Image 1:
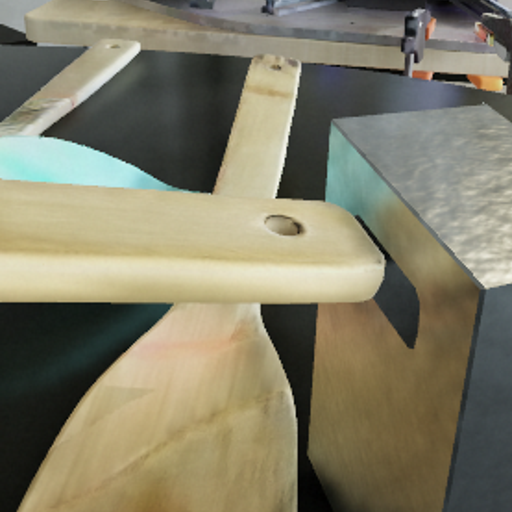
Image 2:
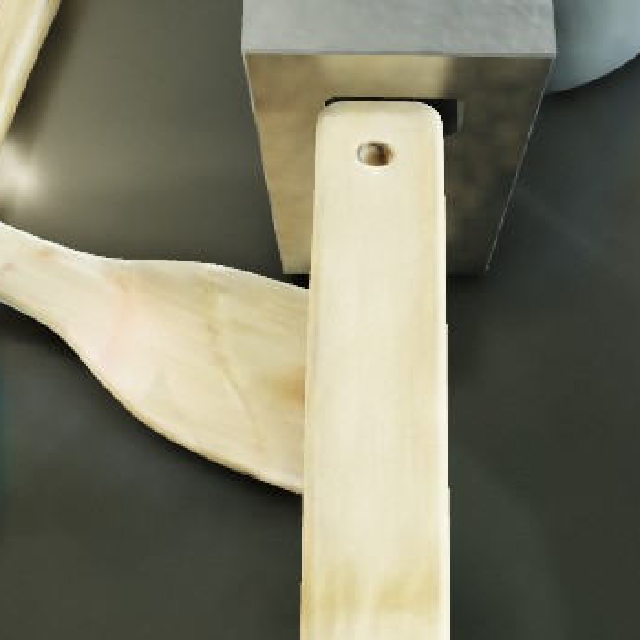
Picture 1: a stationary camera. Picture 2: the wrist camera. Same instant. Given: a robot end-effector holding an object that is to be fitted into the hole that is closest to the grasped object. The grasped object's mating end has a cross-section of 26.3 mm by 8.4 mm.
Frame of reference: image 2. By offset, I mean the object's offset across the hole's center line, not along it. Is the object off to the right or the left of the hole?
It's off to the left.
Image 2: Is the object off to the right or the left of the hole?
It's off to the left.
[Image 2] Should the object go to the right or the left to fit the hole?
It should go to the right.
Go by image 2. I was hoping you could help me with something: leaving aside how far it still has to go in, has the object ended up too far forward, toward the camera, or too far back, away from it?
forward
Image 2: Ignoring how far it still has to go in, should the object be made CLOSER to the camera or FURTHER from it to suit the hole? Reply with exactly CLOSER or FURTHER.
FURTHER
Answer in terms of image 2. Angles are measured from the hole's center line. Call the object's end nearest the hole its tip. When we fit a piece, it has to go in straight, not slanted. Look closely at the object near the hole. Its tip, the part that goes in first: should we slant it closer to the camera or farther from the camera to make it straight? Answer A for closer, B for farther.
A
